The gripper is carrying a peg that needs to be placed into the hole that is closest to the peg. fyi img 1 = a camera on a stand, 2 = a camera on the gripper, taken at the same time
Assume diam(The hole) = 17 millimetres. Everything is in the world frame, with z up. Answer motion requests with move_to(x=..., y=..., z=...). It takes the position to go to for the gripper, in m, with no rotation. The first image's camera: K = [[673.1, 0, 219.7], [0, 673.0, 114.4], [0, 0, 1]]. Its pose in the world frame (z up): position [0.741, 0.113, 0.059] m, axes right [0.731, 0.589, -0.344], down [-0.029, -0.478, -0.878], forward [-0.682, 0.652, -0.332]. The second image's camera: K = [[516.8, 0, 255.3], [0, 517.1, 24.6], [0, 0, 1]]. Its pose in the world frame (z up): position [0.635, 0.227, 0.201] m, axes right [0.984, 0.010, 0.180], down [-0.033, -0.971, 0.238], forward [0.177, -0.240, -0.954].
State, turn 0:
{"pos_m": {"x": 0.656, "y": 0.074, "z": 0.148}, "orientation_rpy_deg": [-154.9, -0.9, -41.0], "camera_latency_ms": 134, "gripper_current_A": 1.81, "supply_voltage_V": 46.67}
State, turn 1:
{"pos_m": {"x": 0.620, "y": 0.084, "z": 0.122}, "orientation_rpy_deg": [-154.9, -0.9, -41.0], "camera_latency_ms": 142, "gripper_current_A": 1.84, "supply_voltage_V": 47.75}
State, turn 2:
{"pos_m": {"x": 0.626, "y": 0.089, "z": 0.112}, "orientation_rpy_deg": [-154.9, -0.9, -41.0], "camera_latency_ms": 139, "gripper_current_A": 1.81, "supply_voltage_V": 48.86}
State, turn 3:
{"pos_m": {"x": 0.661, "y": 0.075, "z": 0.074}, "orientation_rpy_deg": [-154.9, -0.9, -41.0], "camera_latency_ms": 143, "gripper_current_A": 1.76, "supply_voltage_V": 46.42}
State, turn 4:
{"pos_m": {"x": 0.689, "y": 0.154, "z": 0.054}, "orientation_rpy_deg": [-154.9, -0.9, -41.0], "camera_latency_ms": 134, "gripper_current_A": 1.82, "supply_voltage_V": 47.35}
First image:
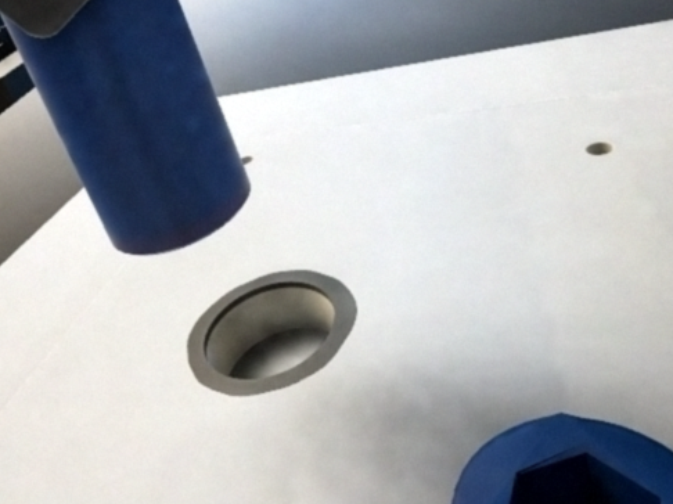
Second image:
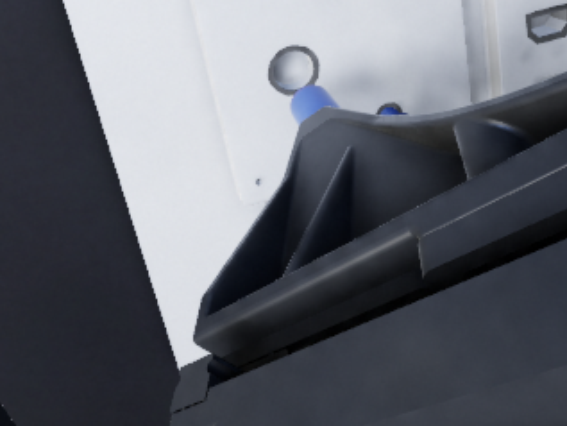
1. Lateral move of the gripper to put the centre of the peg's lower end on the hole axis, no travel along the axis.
move_to(x=0.688, y=0.160, z=0.054)
